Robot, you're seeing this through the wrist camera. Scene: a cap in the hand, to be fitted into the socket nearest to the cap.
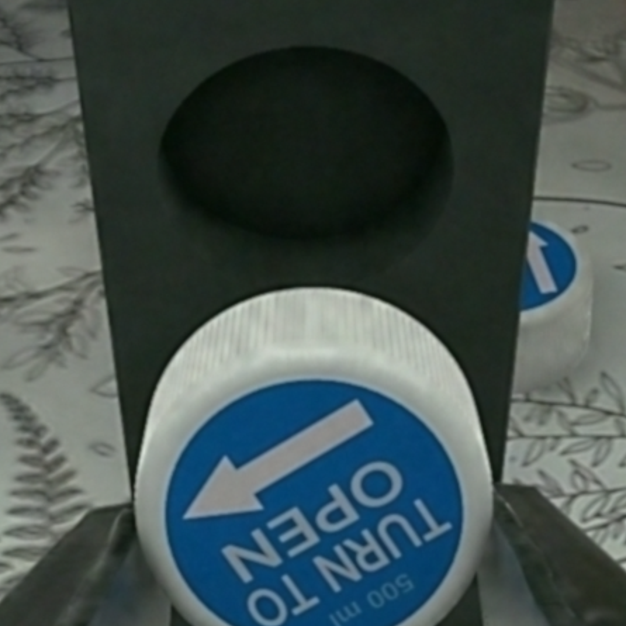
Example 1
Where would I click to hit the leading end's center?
(312, 444)
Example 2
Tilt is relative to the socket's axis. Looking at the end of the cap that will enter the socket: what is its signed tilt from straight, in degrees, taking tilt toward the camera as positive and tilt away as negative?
-22°
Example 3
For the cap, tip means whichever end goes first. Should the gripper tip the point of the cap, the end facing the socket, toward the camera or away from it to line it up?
Toward the camera
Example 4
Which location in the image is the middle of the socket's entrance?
(305, 176)
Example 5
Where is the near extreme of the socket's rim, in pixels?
(299, 46)
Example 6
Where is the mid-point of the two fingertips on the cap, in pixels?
(311, 436)
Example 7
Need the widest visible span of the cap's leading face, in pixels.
331 px
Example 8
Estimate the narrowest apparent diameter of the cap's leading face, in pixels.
303 px
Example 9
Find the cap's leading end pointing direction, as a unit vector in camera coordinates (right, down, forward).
[0.00, -0.39, 0.92]
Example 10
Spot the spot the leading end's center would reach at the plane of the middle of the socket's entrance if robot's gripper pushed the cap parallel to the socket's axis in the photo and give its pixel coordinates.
(301, 198)
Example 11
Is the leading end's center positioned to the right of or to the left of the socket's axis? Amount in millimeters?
left, 1 mm
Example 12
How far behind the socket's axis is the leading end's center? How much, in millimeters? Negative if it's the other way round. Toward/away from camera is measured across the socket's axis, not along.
3
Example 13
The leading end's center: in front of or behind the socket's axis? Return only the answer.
behind
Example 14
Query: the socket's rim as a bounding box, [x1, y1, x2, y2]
[156, 46, 453, 290]
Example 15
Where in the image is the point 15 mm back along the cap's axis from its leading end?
(314, 516)
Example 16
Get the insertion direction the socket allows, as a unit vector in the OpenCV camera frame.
[-0.03, -0.71, 0.70]
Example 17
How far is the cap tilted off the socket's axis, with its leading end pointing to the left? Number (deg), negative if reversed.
-1
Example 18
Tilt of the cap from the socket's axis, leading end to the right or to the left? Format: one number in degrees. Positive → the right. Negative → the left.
1
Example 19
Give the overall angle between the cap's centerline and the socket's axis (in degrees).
22°
